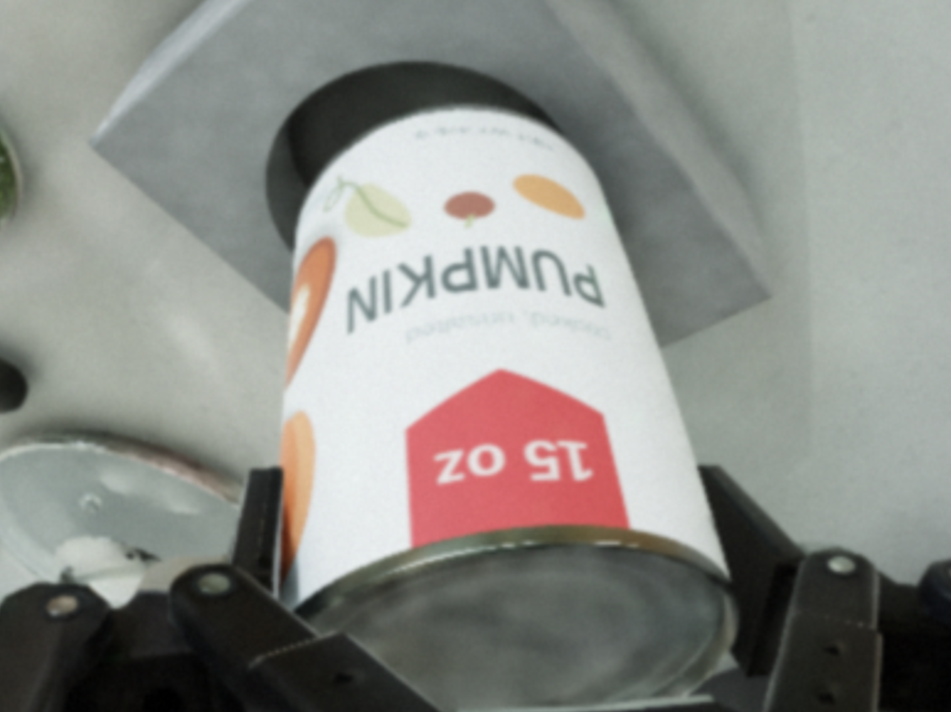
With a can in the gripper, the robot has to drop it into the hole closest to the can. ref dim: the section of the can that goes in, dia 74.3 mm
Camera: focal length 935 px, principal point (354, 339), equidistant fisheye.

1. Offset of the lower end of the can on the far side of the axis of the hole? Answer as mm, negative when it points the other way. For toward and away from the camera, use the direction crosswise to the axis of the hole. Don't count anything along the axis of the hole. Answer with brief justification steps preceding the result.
Leading end at (452, 239), hole at (421, 202)
Gap along the axis ≈ 10.8 mm
Pushed straight in, it lands at (456, 211)
Its miss has a component of 3.3 px away from the camera
Scale that way ≈ 3.22 px/mm
Offset = 3.3 / 3.22 = 1.0 mm
Answer: 1.0
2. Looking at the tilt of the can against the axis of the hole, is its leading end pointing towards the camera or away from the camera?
away
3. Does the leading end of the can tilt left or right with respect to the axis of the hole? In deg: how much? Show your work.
Leading end at (452, 239)
50 mm back along its center line: (473, 390)
If it were straight, that would be at (428, 398)
The difference has a component of 42.8 px right
At about 5.05 px/mm, that's 42.8 / 5.05 = 8.5 mm
Its tail end leans asin(8.5 / 50) = 10° that way, so its leading end points left
Answer: left, 10°
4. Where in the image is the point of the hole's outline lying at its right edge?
(580, 230)
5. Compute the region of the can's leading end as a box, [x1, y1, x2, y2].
[296, 101, 604, 352]
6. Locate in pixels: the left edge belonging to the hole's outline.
(263, 177)
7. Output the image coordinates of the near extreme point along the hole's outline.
(442, 61)
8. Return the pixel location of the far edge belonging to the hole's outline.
(404, 316)
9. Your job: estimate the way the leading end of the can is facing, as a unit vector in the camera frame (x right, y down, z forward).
[-0.01, -0.68, 0.74]
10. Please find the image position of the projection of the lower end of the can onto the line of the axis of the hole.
(416, 229)
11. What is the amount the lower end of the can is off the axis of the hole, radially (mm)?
8.7 mm
